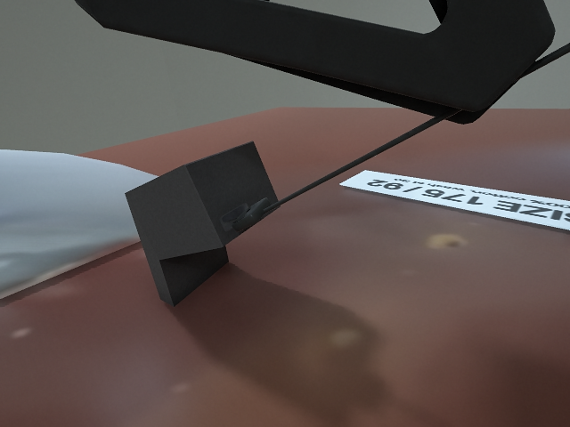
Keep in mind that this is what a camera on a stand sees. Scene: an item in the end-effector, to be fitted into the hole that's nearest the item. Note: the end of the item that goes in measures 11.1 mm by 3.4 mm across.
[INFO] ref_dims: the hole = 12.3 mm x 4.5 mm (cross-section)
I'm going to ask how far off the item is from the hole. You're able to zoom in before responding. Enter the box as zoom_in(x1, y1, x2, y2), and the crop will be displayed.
zoom_in(190, 150, 370, 330)
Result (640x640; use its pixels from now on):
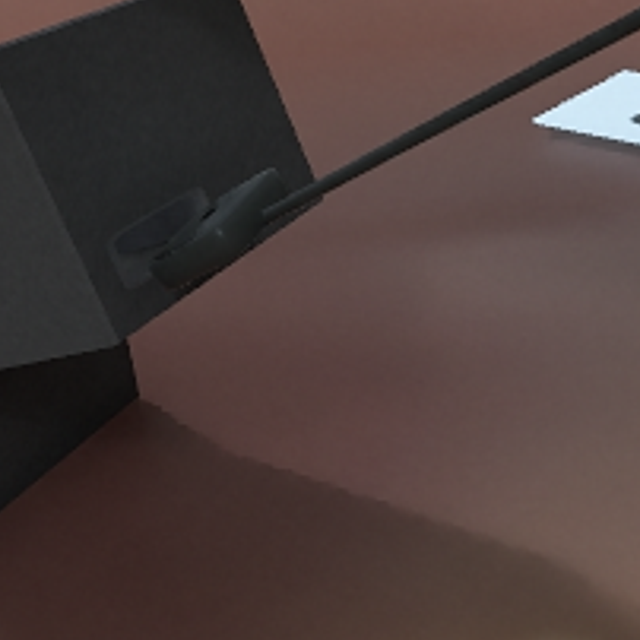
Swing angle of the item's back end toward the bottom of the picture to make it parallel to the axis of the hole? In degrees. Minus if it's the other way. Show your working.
Leading end at (182, 250)
30 mm back along its center line: (423, 120)
If it were straight, that would be at (463, 176)
The difference has a component of 64.7 px toward the top of the picture
At about 13.59 px/mm, that's 64.7 / 13.59 = 4.8 mm
Its back end leans asin(4.8 / 30) = 9° that way, so its leading end points toward the bottom of the picture
Answer: 9
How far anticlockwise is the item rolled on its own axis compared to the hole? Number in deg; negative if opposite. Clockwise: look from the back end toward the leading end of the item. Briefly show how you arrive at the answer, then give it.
Across its leading end, its midline runs from (171, 235) to (194, 264)
Matched to the hole, that would run from (173, 234) to (192, 266)
So it's rolled about 10° anticlockwise
Answer: 10
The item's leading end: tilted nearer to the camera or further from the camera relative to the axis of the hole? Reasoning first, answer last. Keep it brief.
If it were straight, the item would be seen about 45° from end-on
It's seen about 41° from end-on
Its back end leans 45 - 41 = 4° nearer to the camera, so its leading end points further from the camera
Answer: further
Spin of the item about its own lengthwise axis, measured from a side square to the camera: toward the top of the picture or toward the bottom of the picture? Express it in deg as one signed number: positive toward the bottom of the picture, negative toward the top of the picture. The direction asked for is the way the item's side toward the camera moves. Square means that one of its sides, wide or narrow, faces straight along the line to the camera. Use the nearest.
13
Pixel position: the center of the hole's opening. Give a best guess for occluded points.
(165, 236)
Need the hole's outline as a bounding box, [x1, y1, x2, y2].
[110, 189, 215, 286]
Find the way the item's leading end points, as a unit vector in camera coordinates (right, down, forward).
[-0.67, 0.33, 0.66]
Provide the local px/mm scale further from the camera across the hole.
7.9
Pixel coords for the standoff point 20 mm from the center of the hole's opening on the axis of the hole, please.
(336, 189)
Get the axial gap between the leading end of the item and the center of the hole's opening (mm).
1.5 mm
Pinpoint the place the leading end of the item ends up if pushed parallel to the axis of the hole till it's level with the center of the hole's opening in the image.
(171, 253)
